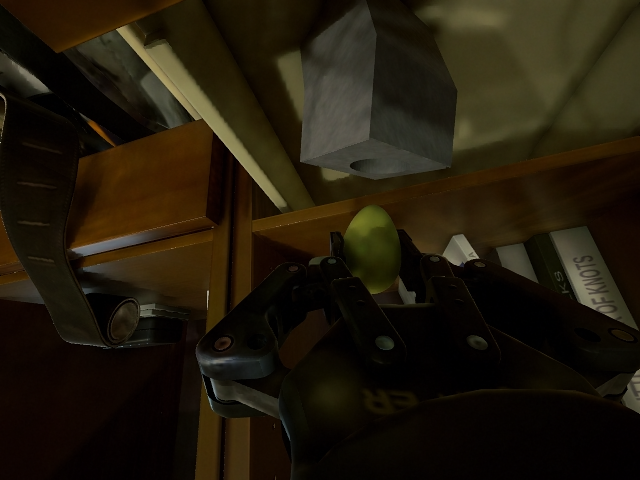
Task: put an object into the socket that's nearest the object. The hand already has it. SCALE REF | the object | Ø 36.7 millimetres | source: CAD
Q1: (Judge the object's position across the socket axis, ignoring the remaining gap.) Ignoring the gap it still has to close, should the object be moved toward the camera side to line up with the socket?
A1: No
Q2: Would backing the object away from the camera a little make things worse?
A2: No
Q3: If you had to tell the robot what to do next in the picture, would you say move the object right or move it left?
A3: I'd say move it right.
